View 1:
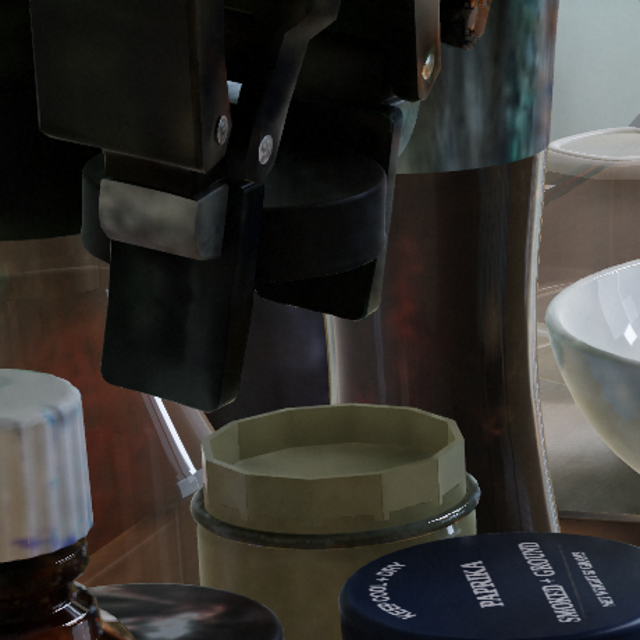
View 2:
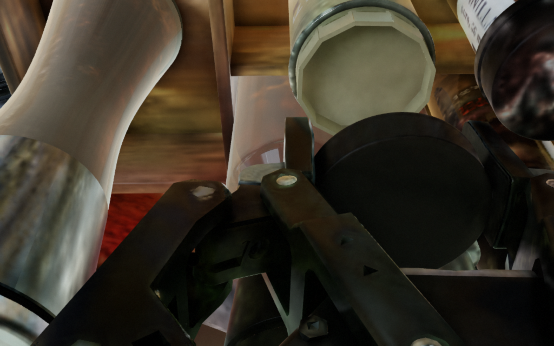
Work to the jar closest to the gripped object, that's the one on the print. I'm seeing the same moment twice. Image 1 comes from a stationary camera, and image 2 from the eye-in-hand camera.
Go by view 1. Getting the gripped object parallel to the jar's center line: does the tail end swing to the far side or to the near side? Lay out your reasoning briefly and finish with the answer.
If it were straight, the gripped object would be seen about 77° from end-on
It's seen about 75° from end-on
Its tail end leans 77 - 75 = 2° to the near side, so its leading end points to the far side
Final answer: Far side
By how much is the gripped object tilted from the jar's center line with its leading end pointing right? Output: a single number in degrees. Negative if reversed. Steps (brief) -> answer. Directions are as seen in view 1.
Leading end at [233, 240]
10 mm back along its center line: [234, 181]
If it were straight, that would be at [230, 181]
The difference has a component of 4.2 px right
At about 6.14 px/mm, that's 4.2 / 6.14 = 0.7 mm
Its tail end leans asin(0.7 / 10) = 4° that way, so its leading end points left
Final answer: -4
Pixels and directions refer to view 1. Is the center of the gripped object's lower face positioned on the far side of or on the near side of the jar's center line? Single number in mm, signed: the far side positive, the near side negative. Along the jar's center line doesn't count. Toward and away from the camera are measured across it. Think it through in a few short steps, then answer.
View 1: leading end at [233, 240], jar at [332, 439]
View 2: leading end at [390, 189], jar at [365, 85]
Let g be the gap along the axis, d the offset away from view 1's camera, and s the offset to the right in view 1
s ≈ -14.4 mm
In view 1 it looks 33.4 mm out along the axis: 0.96 g + 0.28 d = 33.4
In view 2 it looks 0.0 mm across the axis (right is positive): -0.99 d - 0.13 s = 0.0
Solving: g = 34.2 mm, d = 1.9 mm
Final answer: 1.9
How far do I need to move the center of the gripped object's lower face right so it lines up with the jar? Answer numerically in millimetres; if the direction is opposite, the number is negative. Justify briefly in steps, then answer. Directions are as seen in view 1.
Leading end at [233, 240], jar at [332, 439]
Gap along the axis ≈ 34.3 mm
Pushed straight on, it lands at [245, 441]
Its miss has a component of 86.9 px left
Scale that way ≈ 6.02 px/mm
Offset = 86.9 / 6.02 = 14.4 mm
Final answer: 14.4
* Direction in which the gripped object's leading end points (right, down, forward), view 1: [-0.03, 0.95, 0.31]
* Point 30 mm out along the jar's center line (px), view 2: [378, 140]
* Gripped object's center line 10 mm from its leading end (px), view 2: [397, 211]
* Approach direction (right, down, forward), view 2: [0.00, -0.64, 0.77]
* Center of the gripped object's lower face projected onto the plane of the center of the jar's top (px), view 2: [374, 121]
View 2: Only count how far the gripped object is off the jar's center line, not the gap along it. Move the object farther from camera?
No
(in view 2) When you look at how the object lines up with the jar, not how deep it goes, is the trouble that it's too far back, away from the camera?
Yes
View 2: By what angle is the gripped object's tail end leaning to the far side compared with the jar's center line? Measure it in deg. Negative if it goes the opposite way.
-4
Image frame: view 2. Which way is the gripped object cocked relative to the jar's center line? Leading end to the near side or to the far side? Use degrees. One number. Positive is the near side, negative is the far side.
-4
